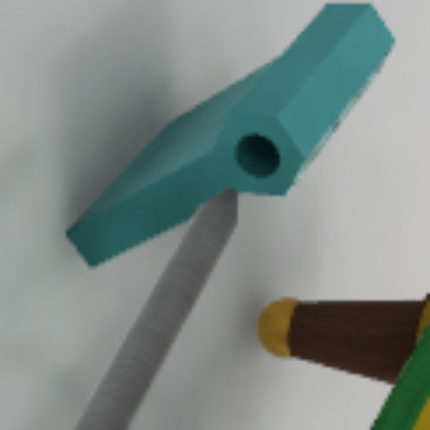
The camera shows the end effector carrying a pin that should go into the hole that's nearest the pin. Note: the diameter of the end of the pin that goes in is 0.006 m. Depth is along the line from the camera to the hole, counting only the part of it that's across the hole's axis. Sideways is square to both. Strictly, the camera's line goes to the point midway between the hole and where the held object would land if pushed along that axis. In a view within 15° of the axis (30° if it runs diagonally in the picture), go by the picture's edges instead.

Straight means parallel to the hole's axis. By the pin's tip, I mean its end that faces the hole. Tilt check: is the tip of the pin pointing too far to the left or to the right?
left

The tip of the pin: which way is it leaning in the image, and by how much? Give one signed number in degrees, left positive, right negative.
6°

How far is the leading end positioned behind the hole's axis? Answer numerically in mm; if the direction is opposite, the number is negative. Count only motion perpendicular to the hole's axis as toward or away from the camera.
2.6

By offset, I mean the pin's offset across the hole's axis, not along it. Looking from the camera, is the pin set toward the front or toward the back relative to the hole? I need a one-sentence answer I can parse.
It is set toward the back.
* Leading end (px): (230, 194)
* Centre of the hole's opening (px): (257, 156)
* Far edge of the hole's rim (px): (244, 171)
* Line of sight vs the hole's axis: 35°
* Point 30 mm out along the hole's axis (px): (169, 263)
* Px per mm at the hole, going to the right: 7.1
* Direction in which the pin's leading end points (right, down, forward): [0.38, -0.63, 0.68]
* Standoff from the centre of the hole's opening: 7.2 mm
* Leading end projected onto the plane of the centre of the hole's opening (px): (250, 170)
